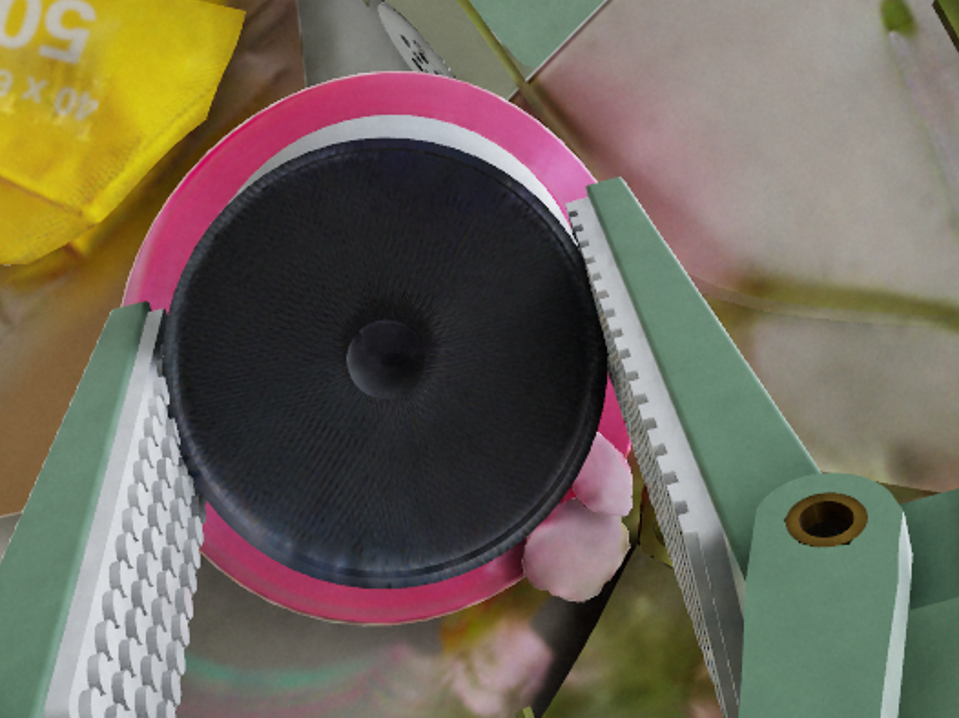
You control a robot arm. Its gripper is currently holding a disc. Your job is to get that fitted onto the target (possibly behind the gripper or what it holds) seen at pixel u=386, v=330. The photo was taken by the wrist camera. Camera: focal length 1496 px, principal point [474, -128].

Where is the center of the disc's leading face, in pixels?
[392, 312]

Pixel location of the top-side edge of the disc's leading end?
[394, 114]

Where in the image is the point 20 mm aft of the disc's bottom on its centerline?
[386, 354]

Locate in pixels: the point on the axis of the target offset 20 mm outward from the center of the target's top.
[385, 317]

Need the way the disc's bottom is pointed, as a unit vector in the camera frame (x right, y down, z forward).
[-0.02, 0.05, 1.00]

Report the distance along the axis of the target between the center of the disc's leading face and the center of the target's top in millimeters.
Hard to tell when looking along the axis: roughly 18 to 43 mm. A side view would help.

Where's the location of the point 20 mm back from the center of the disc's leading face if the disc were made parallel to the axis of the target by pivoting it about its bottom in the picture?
[392, 295]

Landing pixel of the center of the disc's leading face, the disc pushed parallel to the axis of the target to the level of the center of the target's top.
[392, 333]

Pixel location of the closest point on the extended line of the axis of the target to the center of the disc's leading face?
[385, 309]

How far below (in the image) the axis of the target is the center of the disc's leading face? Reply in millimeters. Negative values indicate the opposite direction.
0.4

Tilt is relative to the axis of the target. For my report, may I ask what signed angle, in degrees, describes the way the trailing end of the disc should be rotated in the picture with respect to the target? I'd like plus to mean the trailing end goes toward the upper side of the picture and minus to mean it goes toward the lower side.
+19°
